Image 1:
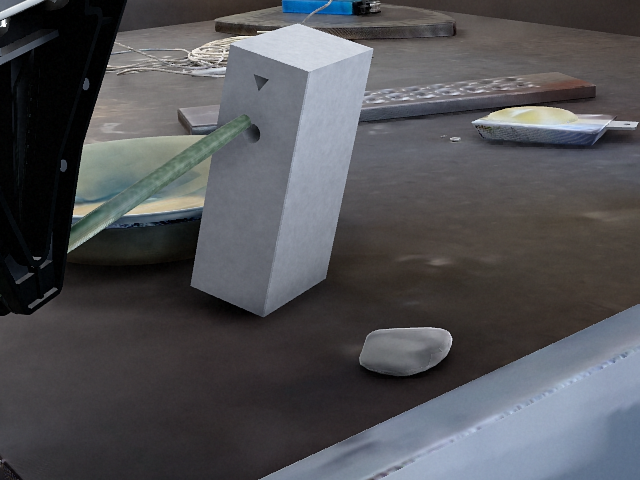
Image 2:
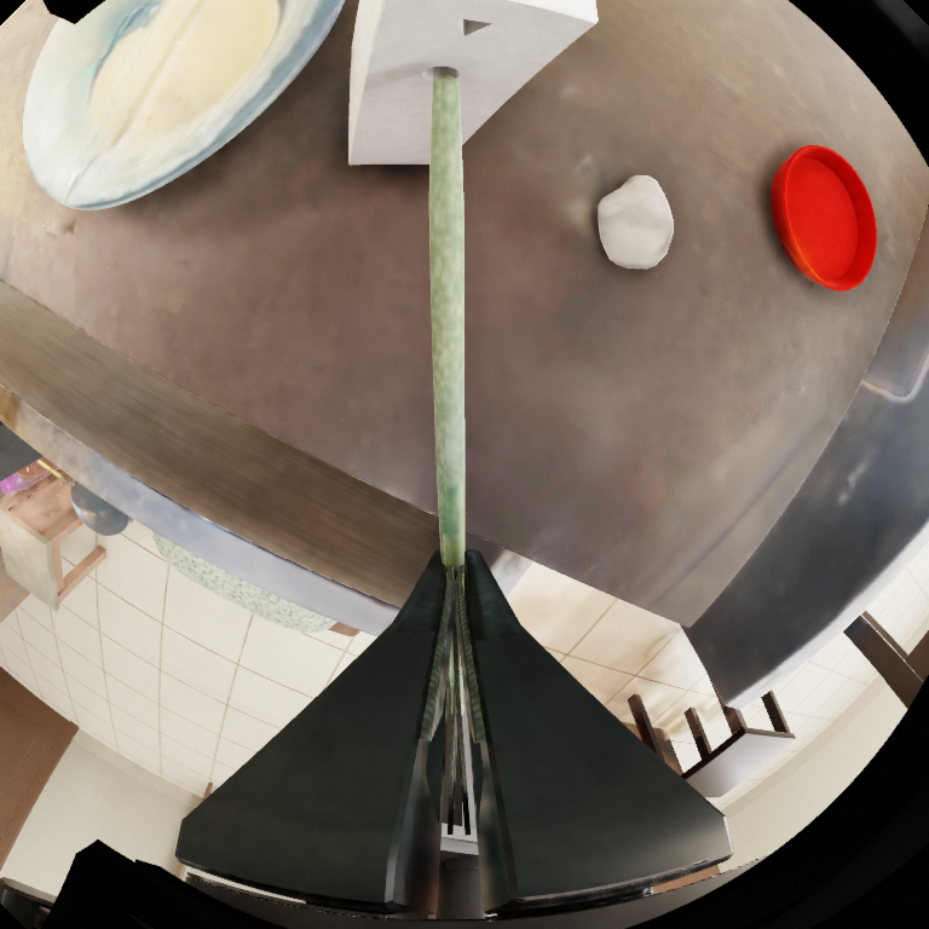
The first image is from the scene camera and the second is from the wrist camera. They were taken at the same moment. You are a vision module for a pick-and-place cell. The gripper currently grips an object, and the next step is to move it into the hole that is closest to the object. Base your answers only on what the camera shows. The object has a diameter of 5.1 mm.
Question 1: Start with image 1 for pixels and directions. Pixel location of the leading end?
(246, 119)
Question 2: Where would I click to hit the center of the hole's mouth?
(251, 133)
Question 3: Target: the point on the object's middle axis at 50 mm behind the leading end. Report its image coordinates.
(144, 188)
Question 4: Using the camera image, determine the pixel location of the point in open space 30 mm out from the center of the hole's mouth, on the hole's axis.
(192, 157)
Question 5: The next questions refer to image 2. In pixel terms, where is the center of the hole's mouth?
(440, 74)
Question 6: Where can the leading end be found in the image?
(445, 77)
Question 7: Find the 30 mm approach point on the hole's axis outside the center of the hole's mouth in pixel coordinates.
(443, 243)
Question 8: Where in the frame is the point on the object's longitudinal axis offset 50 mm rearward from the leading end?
(448, 381)
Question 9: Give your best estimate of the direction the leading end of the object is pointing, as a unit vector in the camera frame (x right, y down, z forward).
[0.00, -0.86, -0.51]
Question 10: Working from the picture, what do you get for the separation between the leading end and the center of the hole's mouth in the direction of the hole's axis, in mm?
3.1 mm
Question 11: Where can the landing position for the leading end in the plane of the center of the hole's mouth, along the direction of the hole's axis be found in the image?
(445, 61)
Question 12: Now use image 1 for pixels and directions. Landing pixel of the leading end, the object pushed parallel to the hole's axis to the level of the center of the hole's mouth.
(252, 117)
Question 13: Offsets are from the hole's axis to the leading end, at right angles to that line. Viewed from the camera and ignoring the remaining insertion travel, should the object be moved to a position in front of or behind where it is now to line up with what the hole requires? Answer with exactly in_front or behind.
behind
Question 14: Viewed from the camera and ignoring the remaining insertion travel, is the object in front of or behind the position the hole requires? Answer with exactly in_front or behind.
in_front
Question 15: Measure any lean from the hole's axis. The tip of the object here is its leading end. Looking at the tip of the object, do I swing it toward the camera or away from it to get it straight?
Away
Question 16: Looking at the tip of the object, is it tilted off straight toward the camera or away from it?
Toward
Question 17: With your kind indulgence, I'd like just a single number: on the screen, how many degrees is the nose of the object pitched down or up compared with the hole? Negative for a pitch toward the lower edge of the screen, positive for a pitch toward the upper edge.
+8°
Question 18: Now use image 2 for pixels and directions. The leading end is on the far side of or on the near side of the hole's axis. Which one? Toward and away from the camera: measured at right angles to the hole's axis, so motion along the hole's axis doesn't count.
near side
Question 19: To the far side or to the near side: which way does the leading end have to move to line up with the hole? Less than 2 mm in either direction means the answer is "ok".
far side
